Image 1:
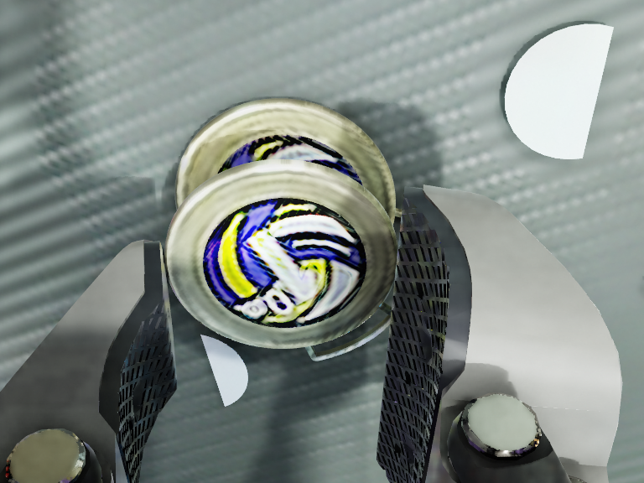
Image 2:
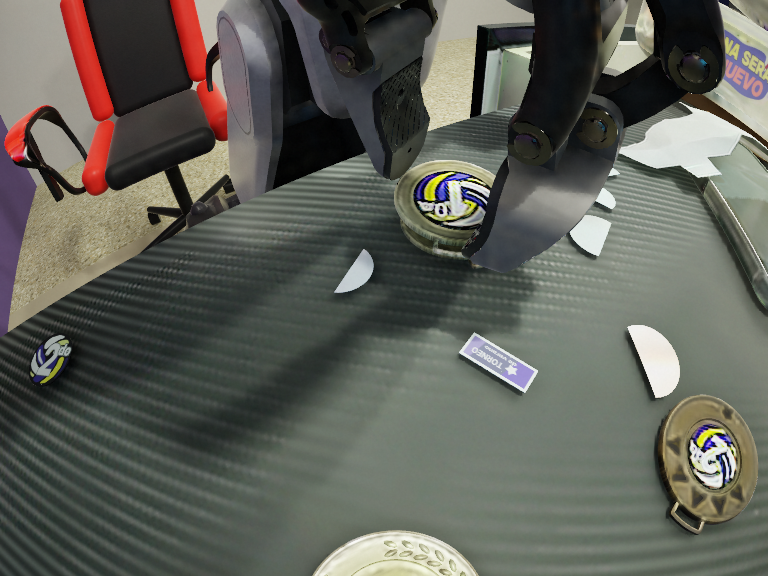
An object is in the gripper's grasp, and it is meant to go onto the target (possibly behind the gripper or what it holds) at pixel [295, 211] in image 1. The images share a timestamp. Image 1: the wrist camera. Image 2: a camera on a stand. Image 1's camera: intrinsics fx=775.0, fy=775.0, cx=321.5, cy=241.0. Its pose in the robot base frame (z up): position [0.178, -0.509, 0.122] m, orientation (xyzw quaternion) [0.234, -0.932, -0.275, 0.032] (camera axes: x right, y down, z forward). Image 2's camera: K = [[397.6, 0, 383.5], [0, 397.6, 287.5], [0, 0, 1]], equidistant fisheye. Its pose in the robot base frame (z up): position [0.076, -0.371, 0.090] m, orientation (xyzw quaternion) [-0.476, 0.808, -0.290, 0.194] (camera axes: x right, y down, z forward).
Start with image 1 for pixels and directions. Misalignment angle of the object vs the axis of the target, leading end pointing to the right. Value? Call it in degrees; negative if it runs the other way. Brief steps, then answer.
Leading end at [289, 266]
10 mm back along its center line: [289, 304]
If it were straight, that would be at [283, 300]
The difference has a component of 6.8 px to the right
At about 6.21 px/mm, that's 6.8 / 6.21 = 1.1 mm
Its tail end leans asin(1.1 / 10) = 6° that way, so its leading end points to the left
=> -6
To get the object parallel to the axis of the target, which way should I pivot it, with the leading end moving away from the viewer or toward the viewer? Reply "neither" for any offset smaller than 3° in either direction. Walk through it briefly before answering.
If it were straight, the object would be seen about 34° from end-on
It's seen about 38° from end-on
Its tail end leans 38 - 34 = 4° away from the viewer, so its leading end points toward the viewer
=> Away
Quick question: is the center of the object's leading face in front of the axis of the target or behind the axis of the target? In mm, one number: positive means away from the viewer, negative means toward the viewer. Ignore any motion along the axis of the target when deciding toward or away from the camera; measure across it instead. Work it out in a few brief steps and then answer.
Image 1: leading end at [289, 266], target at [295, 211]
Image 2: leading end at [455, 205], target at [460, 219]
Let g be the gap along the axis, d the offset away from image 1's camera, and s the offset to the right in image 1
s ≈ 0.9 mm
In image 1 it looks 9.4 mm out along the axis: 0.51 g + 0.86 d - 0.01 s = 9.4
In image 2 it looks 4.4 mm out along the axis: 0.78 g - 0.53 d - 0.34 s = 4.4
Solving: g = 9.6 mm, d = 5.2 mm
=> +5.2
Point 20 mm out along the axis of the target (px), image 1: [282, 275]
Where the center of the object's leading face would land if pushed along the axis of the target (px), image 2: [453, 228]
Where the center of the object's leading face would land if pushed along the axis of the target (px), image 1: [295, 237]
